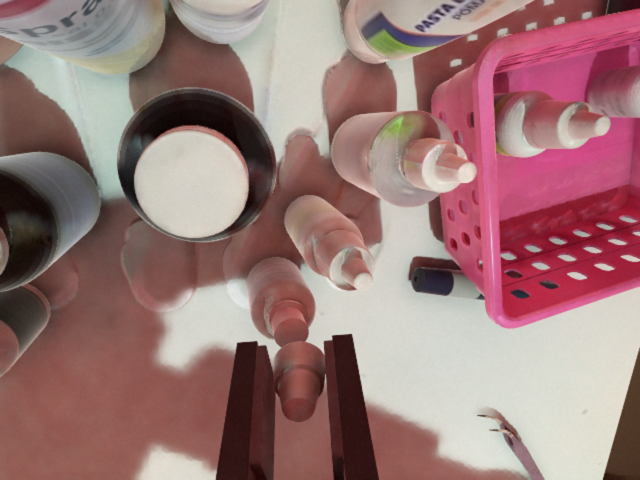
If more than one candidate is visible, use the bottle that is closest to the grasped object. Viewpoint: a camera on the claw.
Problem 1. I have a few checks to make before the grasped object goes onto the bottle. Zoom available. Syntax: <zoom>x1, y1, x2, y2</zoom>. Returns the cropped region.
<zoom>240, 300, 380, 440</zoom>
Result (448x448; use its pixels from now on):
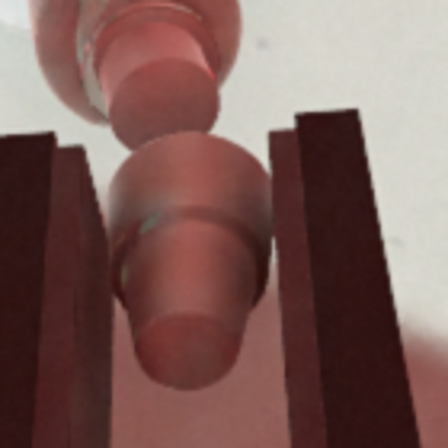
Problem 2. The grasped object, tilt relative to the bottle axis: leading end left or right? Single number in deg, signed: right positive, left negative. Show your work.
Leading end at (191, 203)
20 mm back along its center line: (187, 324)
If it were straight, that would be at (228, 317)
The difference has a component of 40.9 px left
At about 10.02 px/mm, that's 40.9 / 10.02 = 4.1 mm
Its rear end leans asin(4.1 / 20) = 12° that way, so its leading end points right
Final answer: 12
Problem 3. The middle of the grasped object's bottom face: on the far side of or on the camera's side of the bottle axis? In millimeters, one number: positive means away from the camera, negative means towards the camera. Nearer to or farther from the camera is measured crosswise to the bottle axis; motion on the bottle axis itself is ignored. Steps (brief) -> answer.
Leading end at (191, 203), bottle at (165, 109)
Gap along the axis ≈ 16.3 mm
Pushed straight on, it lands at (167, 129)
Its miss has a component of 19.5 px away from the camera
Scale that way ≈ 6.76 px/mm
Offset = 19.5 / 6.76 = 2.9 mm
Final answer: 2.9
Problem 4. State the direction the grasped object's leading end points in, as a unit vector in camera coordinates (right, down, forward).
[-0.03, -0.31, 0.95]
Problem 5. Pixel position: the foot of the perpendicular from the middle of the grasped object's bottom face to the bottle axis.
(189, 181)
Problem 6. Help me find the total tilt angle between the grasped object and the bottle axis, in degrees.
12
